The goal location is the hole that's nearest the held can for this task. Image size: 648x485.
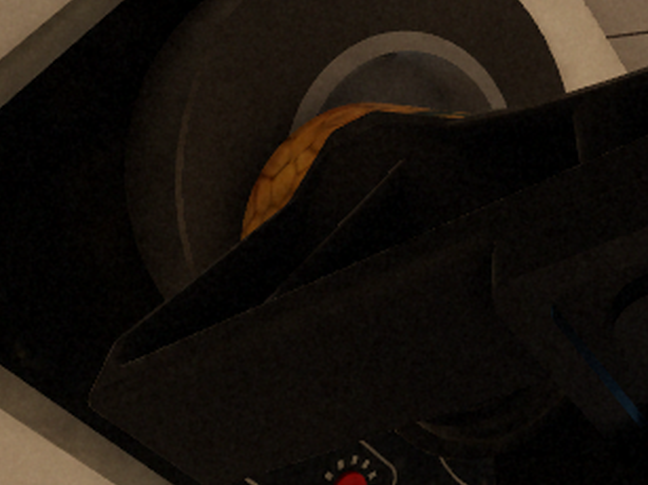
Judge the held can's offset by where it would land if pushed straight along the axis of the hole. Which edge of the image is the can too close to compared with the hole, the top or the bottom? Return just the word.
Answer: bottom

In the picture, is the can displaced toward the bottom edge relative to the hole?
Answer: Yes

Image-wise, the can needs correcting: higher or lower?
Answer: Higher

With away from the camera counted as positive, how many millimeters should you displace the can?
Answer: 15 mm

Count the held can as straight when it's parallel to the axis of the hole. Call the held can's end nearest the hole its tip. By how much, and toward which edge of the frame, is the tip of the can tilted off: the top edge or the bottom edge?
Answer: 4.7° toward the top edge

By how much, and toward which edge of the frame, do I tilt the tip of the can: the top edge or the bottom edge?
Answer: 4.7° toward the bottom edge
